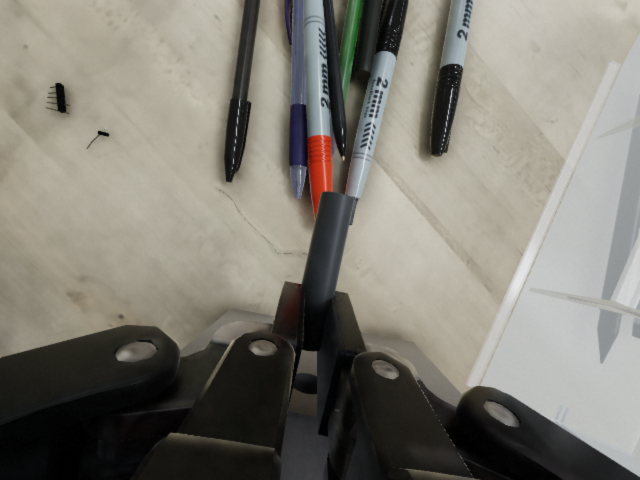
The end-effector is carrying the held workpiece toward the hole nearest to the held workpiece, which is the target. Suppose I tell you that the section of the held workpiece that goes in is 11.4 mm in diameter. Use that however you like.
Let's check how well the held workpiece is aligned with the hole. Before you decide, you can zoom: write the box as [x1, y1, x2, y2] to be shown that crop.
[150, 180, 400, 430]
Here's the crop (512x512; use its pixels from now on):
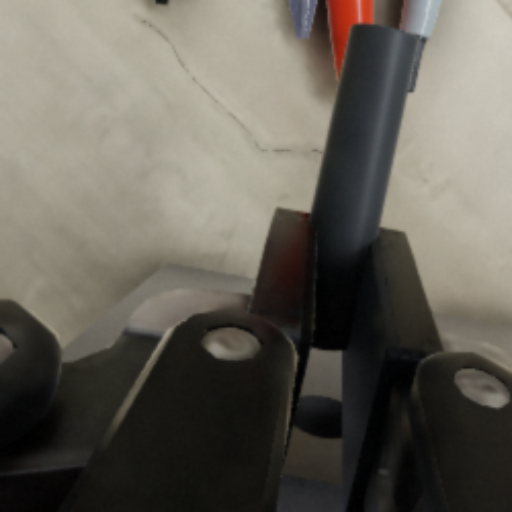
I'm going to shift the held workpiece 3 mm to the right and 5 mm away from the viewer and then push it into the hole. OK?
Yes. It's already straight, so go ahead.
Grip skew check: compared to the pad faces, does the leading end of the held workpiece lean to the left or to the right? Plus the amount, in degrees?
0 deg
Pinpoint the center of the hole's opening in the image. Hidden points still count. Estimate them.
[322, 415]
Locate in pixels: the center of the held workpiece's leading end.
[320, 335]
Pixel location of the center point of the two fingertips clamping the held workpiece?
[330, 274]
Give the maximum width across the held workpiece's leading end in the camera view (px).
71 px
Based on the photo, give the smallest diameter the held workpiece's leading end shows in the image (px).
28 px
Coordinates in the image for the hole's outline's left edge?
[286, 407]
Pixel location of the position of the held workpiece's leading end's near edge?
[316, 350]
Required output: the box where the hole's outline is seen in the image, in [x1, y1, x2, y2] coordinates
[285, 395, 359, 438]
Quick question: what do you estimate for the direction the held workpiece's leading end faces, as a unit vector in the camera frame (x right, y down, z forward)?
[-0.21, 0.98, 0.00]
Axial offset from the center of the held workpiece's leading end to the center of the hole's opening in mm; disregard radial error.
15 mm
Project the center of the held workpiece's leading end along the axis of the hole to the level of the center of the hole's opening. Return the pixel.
[302, 429]
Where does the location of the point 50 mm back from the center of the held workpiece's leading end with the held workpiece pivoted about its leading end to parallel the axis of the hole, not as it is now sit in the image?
[378, 28]
